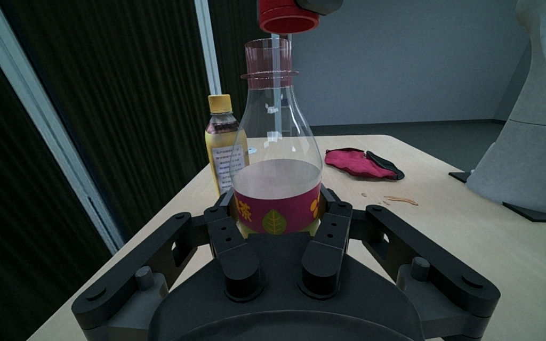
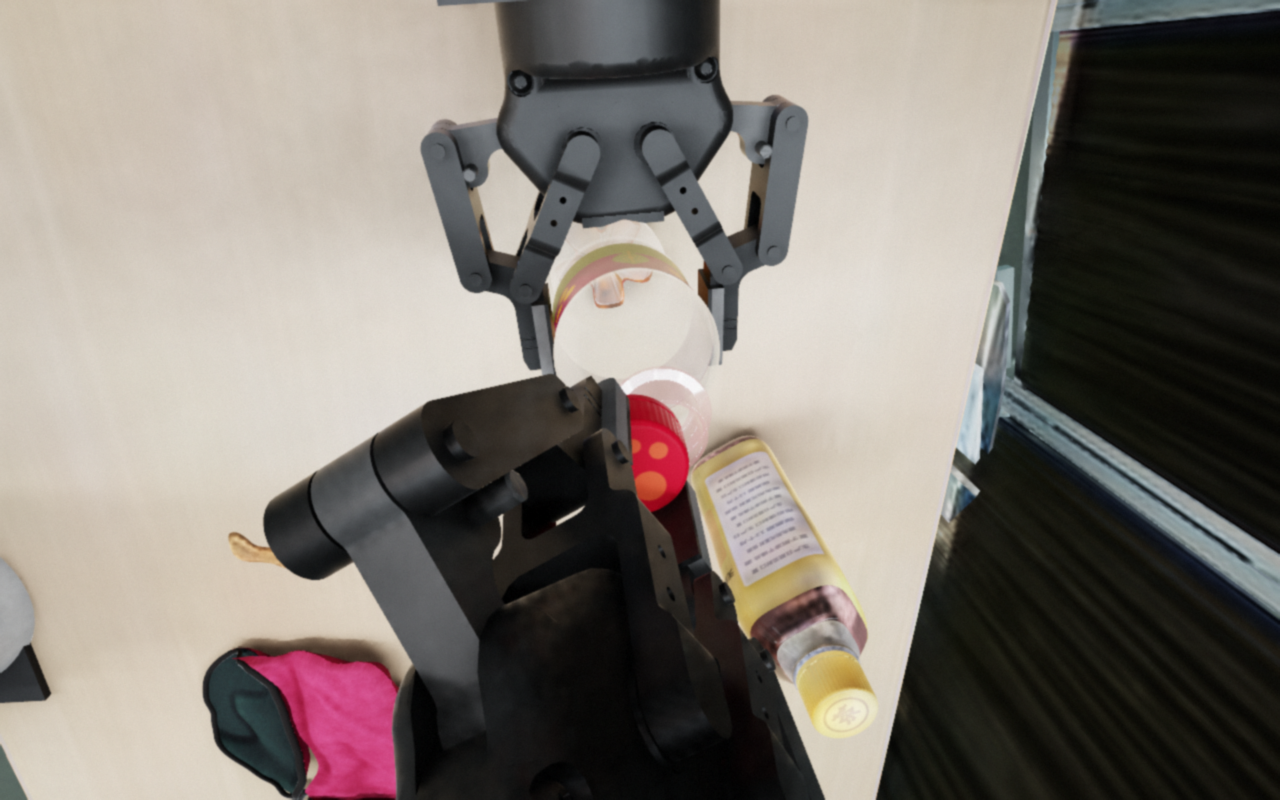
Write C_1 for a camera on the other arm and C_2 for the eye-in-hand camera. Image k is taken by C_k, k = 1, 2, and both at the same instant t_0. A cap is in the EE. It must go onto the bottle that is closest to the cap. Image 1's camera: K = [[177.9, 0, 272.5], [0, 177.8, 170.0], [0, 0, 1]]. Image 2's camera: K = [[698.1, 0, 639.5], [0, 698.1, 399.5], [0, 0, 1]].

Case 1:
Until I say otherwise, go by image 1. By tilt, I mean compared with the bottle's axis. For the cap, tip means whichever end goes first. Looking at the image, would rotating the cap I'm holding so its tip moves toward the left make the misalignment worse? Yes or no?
Yes
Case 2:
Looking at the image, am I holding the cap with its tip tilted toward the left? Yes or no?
Yes
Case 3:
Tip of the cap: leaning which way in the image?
Left
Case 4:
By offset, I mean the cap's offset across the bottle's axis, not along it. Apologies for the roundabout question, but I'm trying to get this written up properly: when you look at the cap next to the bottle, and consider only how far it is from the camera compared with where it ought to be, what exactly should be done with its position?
Move it farther from the camera
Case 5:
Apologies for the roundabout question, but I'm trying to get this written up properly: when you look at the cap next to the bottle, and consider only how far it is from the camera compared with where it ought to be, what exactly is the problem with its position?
It's too close to the camera
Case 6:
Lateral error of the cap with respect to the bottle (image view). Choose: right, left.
Right
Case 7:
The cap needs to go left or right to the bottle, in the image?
Left
